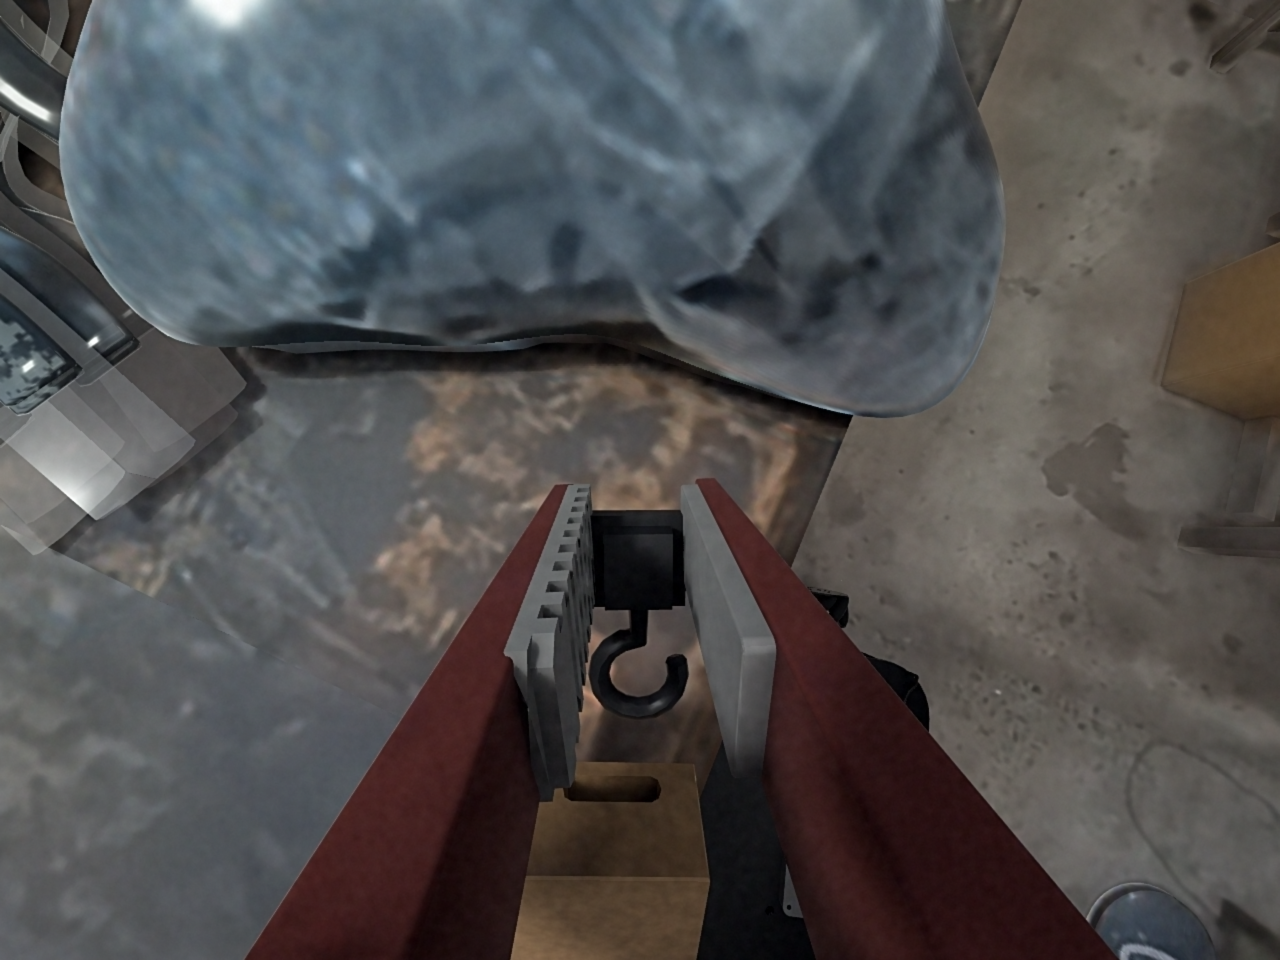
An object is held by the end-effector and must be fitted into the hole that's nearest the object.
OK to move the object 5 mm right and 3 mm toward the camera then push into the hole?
Not yet. That move goes the wrong way. Swing the object's tail end 2° right and 10° toward the camera, pivoting on its leading end. Shift the object 5 mm left and 3 mm toward the camera. Then push it straight in.
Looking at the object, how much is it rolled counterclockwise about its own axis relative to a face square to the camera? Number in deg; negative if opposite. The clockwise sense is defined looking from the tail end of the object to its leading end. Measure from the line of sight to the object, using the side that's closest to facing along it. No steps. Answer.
1
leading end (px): [638, 717]
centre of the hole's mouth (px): [612, 788]
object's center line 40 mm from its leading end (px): [637, 530]
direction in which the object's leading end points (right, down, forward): [0.00, 0.99, 0.17]
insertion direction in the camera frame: [-0.04, 0.94, 0.34]
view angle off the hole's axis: 31°
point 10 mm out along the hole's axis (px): [613, 756]
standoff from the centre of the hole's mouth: 17 mm
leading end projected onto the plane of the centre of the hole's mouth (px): [635, 774]
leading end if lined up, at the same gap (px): [613, 731]
